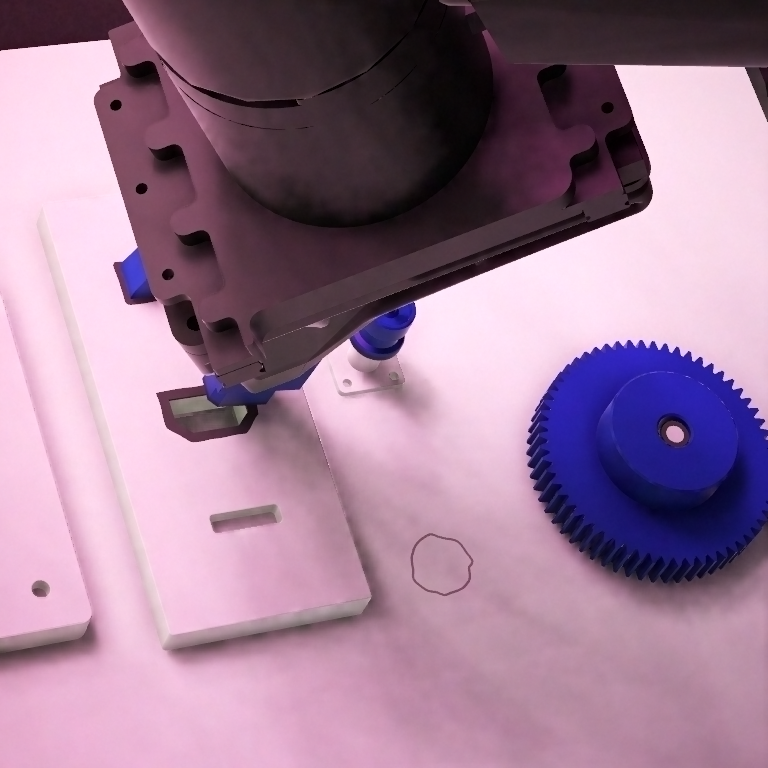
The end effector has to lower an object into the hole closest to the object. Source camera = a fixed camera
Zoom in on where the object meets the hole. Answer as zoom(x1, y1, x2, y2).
zoom(120, 290, 330, 500)
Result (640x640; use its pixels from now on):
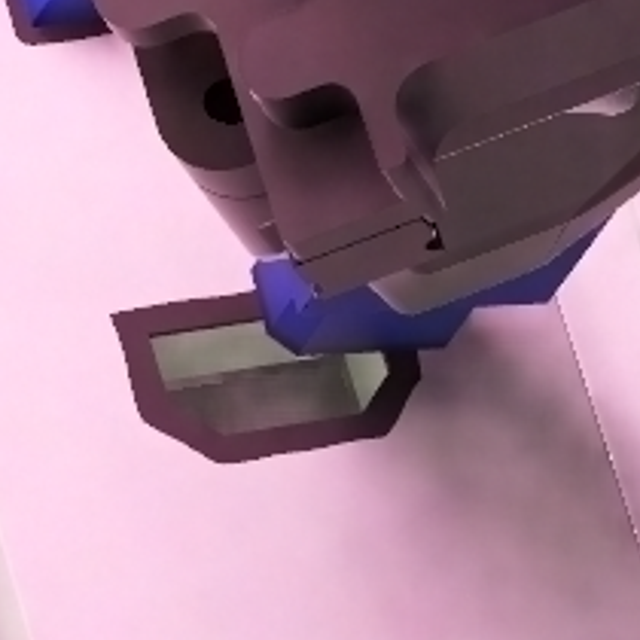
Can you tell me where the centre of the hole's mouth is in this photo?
[275, 370]
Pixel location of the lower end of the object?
[359, 308]
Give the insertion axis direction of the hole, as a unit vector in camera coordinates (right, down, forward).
[-0.27, 0.48, 0.83]
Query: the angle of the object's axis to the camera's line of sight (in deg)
35.8
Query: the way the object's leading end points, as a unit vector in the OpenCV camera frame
[-0.38, 0.48, 0.79]
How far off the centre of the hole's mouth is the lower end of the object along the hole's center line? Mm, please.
2.1 mm
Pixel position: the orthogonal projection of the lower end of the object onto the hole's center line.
[281, 357]
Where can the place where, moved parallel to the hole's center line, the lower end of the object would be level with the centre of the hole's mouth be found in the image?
[353, 321]
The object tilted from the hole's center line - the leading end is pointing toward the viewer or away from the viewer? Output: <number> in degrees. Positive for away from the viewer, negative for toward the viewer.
-3.4
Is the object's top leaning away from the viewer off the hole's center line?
Yes
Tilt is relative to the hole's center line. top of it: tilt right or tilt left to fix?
left
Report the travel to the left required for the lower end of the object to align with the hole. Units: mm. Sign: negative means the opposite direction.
3.8
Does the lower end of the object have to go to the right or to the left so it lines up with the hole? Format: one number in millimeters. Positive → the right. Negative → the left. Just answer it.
-3.8
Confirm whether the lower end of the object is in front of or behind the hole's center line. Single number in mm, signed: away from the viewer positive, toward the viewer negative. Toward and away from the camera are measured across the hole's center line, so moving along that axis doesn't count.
7.0
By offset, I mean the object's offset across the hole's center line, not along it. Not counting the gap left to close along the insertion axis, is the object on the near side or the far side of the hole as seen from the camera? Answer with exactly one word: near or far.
far
